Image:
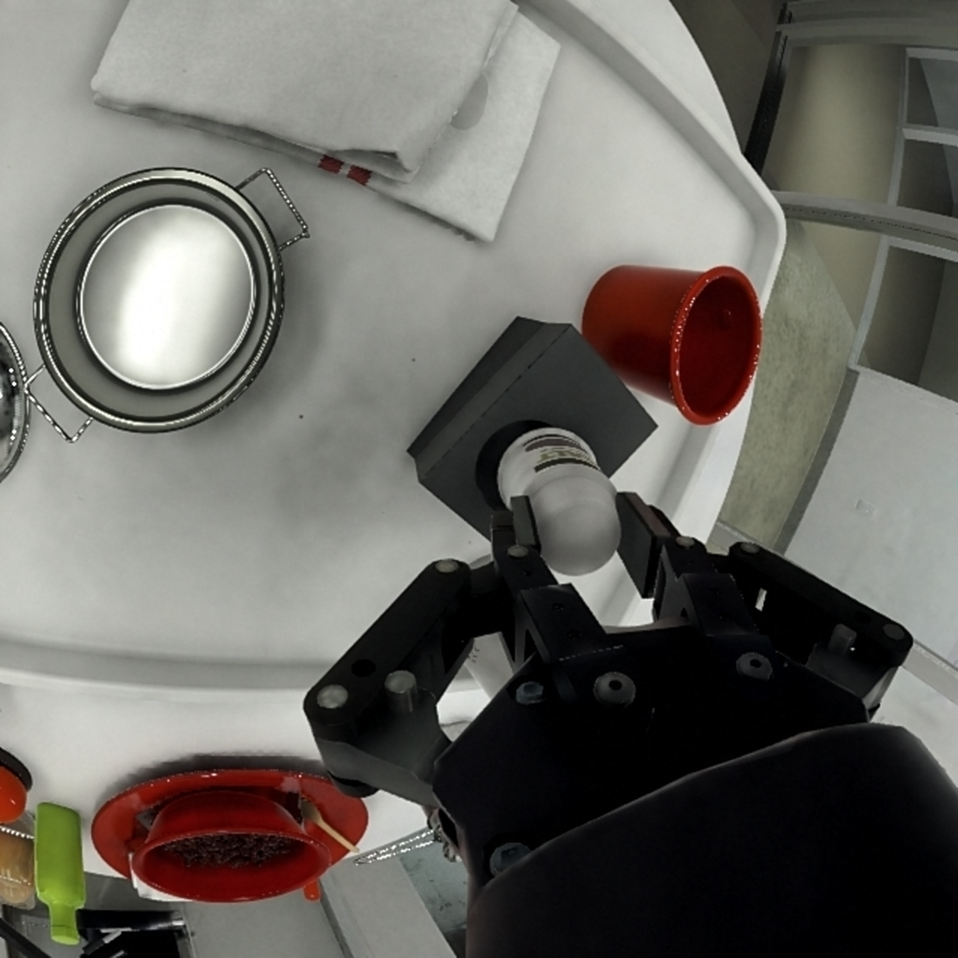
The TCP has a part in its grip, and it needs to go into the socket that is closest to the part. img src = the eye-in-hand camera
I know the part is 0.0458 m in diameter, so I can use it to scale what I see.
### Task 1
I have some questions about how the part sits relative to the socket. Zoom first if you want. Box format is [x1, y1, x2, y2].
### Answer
[450, 350, 680, 580]
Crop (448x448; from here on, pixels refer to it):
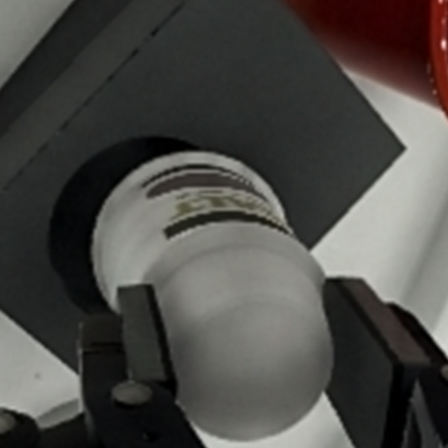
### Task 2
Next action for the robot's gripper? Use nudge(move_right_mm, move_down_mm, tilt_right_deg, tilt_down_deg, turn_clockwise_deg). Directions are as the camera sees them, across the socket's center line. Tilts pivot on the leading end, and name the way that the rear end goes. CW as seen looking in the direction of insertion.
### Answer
nudge(-8.7, -1.6, 9, 1, 0)
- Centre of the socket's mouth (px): (148, 235)
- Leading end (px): (190, 247)
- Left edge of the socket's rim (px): (47, 240)
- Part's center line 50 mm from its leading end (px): (233, 330)
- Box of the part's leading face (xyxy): [92, 151, 285, 338]
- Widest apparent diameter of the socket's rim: 202 px
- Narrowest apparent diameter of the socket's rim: 185 px
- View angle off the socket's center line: 23.2°
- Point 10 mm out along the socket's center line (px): (159, 248)
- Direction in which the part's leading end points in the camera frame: [-0.02, -0.31, 0.95]
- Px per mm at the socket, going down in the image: 4.1
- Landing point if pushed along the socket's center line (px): (183, 240)
